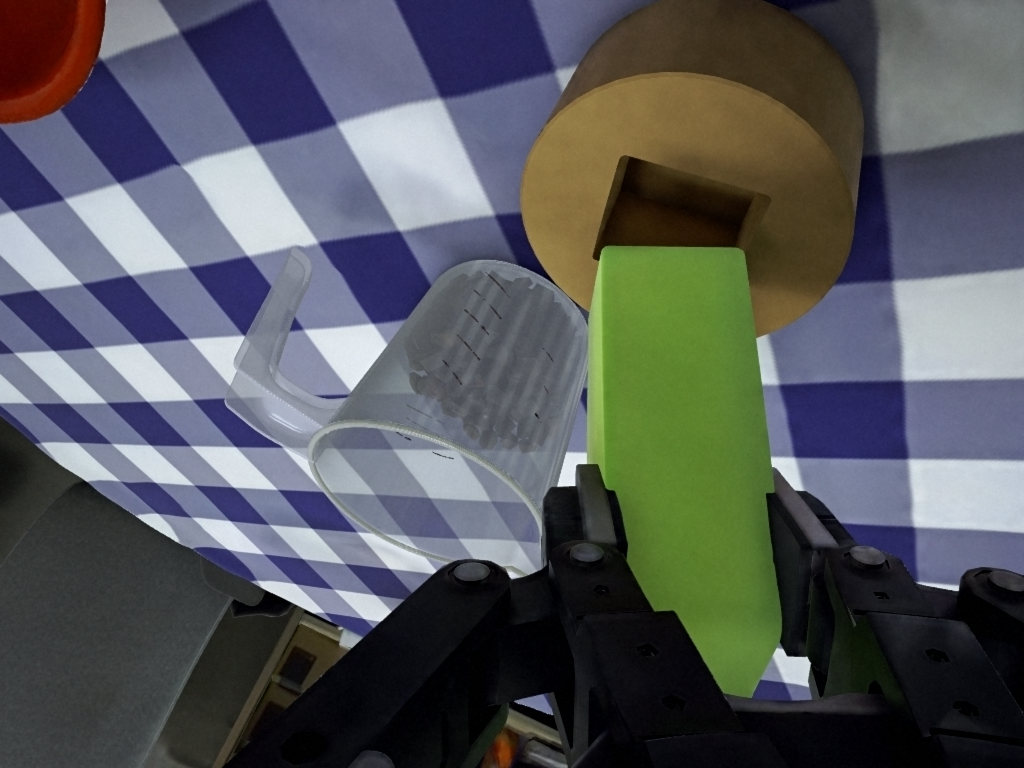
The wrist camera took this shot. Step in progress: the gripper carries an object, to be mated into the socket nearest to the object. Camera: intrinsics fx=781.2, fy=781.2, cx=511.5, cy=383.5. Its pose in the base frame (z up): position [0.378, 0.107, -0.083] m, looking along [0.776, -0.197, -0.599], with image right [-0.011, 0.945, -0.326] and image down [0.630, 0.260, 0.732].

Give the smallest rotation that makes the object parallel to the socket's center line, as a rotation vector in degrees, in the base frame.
[17, -14, 0]
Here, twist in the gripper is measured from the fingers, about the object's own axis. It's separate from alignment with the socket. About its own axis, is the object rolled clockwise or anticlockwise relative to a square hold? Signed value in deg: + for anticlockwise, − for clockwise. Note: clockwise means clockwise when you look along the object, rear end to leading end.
0
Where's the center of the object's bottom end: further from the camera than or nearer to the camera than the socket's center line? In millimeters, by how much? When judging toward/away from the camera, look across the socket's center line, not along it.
0.5 mm further
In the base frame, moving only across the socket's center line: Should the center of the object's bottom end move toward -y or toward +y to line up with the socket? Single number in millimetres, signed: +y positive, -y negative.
-0.3
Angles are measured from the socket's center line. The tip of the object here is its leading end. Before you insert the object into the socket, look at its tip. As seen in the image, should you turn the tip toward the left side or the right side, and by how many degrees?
The right side, 18 degrees
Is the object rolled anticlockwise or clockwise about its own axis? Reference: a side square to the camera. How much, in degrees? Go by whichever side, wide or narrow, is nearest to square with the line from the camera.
12° clockwise
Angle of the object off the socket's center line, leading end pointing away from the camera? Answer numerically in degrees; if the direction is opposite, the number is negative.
-14
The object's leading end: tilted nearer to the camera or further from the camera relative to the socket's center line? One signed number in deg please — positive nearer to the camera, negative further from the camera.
+14
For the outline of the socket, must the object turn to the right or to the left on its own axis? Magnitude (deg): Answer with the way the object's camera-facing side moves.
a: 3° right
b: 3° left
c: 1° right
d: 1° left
a
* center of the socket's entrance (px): (675, 230)
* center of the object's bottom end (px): (661, 277)
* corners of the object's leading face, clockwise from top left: (603, 240), (741, 243), (710, 310), (590, 307)
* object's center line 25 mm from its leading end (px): (667, 371)
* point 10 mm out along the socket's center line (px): (666, 255)
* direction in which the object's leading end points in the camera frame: [0.02, -0.91, 0.42]
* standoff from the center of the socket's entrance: 17.8 mm
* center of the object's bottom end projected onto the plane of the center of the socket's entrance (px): (675, 232)
